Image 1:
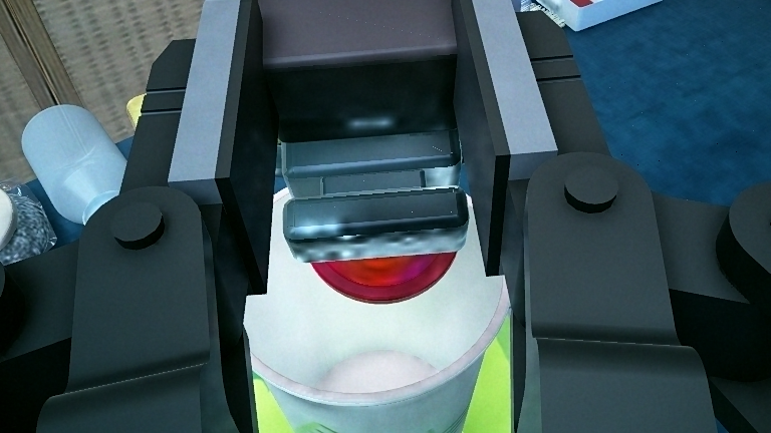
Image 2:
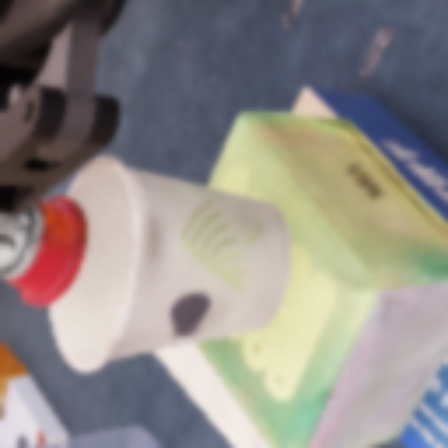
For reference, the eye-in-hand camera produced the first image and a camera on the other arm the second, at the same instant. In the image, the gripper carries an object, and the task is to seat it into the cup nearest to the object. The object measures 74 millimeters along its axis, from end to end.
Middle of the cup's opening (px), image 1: (363, 269)
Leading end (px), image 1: (382, 231)
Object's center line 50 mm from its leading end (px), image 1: (369, 125)
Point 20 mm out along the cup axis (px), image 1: (355, 215)
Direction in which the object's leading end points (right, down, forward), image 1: [0.04, 0.38, 0.92]
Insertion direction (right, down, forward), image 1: [0.07, 0.66, 0.74]
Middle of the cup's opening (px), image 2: (89, 264)
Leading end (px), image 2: (56, 252)
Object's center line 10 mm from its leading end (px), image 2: (38, 246)
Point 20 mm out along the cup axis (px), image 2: (45, 265)
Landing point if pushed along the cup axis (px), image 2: (85, 252)
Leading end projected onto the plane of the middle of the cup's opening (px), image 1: (386, 266)

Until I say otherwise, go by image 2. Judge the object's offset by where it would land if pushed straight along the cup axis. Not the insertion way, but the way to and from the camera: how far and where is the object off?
3.9 mm too far from the camera

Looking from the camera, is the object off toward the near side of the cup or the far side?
Far side

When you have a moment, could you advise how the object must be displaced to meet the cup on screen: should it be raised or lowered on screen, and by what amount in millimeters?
Lowered, 4.1 mm

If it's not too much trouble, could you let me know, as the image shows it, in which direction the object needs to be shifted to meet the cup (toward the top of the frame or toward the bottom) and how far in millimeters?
Toward the bottom of the frame, 4.1 mm

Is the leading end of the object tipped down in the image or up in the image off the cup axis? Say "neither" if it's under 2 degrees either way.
Down

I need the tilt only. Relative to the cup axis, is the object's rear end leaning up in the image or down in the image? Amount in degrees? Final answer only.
Up, 12.7 degrees

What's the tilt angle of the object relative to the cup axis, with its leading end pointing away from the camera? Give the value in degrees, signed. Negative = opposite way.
14.5

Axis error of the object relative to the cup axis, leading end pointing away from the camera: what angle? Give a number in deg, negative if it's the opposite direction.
14.5
